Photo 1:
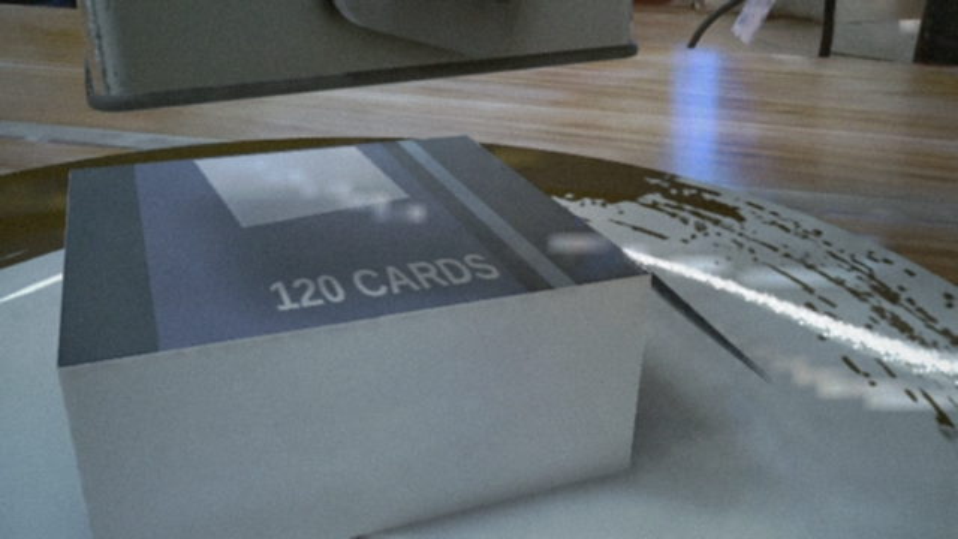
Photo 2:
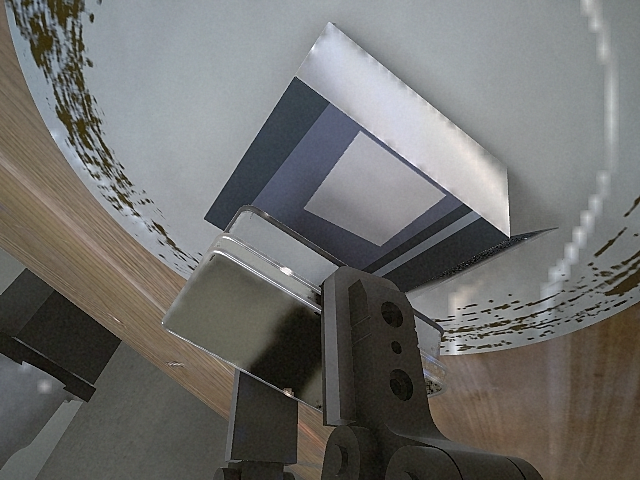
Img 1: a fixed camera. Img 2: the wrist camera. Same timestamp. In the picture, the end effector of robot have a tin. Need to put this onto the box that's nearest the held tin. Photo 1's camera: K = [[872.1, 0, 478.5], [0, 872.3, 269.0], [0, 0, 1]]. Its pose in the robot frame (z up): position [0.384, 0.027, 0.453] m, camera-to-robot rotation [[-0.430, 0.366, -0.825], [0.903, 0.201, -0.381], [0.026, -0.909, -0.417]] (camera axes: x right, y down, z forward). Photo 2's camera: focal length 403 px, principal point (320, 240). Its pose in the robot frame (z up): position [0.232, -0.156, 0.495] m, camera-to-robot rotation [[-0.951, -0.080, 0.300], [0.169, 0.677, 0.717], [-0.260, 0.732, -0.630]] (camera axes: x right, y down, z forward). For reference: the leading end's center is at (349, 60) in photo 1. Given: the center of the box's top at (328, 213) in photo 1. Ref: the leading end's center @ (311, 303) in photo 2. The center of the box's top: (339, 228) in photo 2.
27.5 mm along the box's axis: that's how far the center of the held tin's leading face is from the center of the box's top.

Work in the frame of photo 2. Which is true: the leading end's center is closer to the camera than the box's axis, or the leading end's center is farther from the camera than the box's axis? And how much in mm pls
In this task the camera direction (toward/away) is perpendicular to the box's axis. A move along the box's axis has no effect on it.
9 mm farther
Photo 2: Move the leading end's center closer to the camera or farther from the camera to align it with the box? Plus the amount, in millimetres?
9 mm closer
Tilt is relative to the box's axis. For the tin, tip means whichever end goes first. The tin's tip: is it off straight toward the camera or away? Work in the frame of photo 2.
Away, by 4.8°.
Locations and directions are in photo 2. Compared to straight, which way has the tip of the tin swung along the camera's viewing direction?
Away from the camera
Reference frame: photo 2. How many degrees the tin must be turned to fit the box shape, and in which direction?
1.5° clockwise
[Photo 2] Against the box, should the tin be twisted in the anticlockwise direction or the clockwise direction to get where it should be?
clockwise
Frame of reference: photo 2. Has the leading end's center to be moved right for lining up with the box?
yes
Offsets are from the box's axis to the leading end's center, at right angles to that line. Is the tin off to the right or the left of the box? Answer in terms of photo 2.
It's off to the left.
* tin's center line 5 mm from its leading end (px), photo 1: (346, 26)
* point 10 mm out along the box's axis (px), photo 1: (325, 157)
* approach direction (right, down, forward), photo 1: [-0.03, 0.91, 0.42]
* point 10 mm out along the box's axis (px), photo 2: (332, 249)
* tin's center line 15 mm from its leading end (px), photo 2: (298, 342)
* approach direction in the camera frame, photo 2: [0.26, -0.73, 0.63]
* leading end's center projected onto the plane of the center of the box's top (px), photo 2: (331, 242)
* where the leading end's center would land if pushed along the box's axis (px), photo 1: (355, 230)
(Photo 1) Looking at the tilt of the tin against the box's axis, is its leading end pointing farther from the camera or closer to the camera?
closer
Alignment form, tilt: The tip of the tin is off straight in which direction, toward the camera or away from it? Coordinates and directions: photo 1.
The tip is off straight by 3.7° toward the camera.
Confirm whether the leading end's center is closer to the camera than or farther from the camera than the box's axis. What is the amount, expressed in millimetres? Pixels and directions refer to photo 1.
8 mm closer
